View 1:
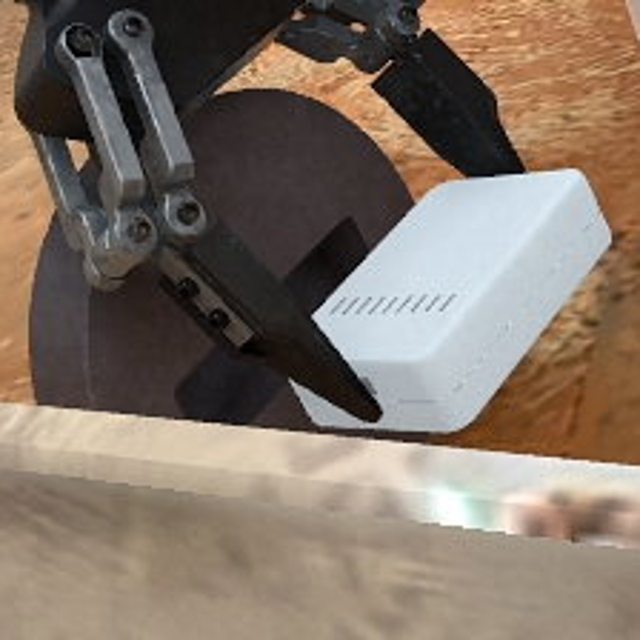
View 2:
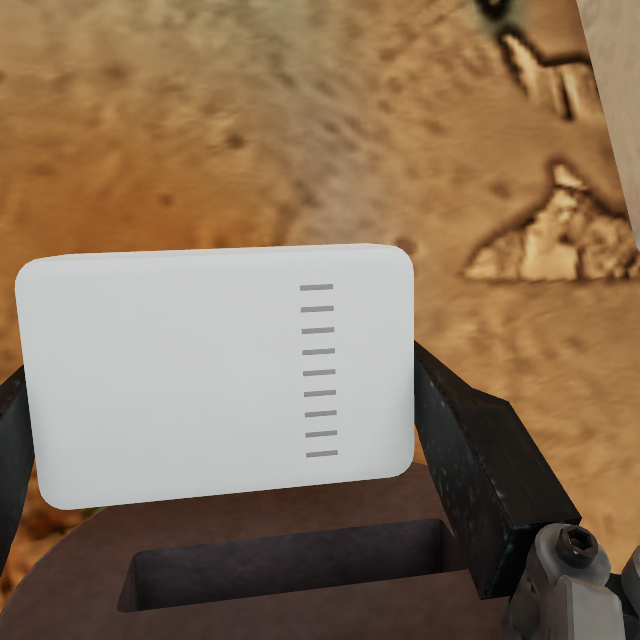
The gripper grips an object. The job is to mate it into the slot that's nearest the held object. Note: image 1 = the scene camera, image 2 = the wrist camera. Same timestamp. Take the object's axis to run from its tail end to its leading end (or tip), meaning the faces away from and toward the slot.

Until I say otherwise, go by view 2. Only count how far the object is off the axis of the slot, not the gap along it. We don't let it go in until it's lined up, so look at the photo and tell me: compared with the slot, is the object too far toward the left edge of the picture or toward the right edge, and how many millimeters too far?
Toward the left edge, 13 mm

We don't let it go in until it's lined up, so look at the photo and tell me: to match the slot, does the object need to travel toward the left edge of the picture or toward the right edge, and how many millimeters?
Toward the right edge, 13 mm

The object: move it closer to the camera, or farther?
Farther

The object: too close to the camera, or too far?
Too close
